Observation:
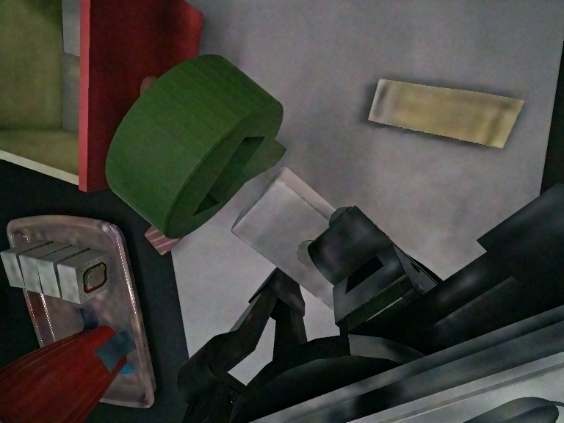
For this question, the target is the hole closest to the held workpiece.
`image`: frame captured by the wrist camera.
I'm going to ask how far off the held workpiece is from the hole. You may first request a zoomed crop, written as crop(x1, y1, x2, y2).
crop(170, 70, 360, 260)
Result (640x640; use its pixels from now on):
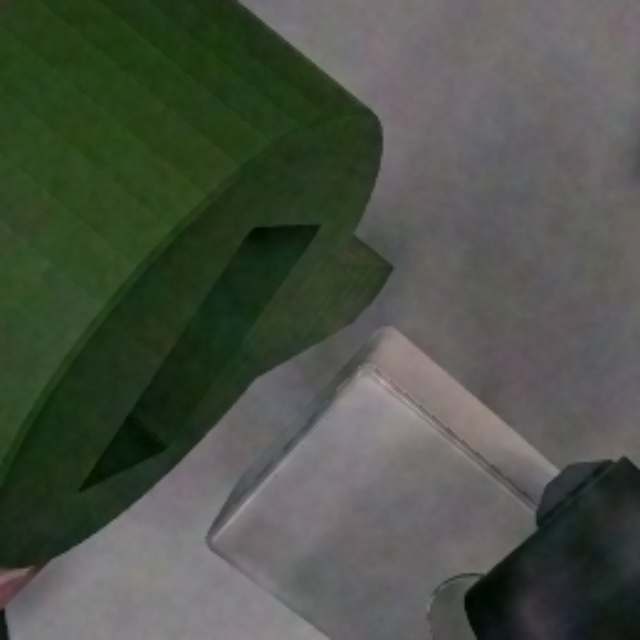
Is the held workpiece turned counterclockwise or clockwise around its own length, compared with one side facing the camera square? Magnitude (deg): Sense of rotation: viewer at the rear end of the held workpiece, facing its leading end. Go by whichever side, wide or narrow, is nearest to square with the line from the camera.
24° counterclockwise
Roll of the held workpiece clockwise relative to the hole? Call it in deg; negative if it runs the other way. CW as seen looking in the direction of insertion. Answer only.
-1
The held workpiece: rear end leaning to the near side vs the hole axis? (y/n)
No
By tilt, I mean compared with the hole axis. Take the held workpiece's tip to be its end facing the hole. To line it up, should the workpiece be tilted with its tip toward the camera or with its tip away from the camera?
Tilt it 13° with its tip away from the camera.
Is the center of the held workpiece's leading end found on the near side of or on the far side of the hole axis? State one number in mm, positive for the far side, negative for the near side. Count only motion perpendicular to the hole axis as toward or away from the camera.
16.3
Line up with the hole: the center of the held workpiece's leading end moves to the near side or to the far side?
Near side
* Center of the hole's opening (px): (203, 354)
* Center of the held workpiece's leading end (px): (291, 427)
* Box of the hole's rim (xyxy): [75, 223, 324, 495]
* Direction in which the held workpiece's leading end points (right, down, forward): [-0.76, -0.63, -0.19]
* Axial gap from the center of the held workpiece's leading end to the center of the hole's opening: 13.4 mm
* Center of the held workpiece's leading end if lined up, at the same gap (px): (278, 417)
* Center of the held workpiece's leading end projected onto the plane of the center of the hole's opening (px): (224, 371)
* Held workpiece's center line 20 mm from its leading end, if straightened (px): (392, 511)
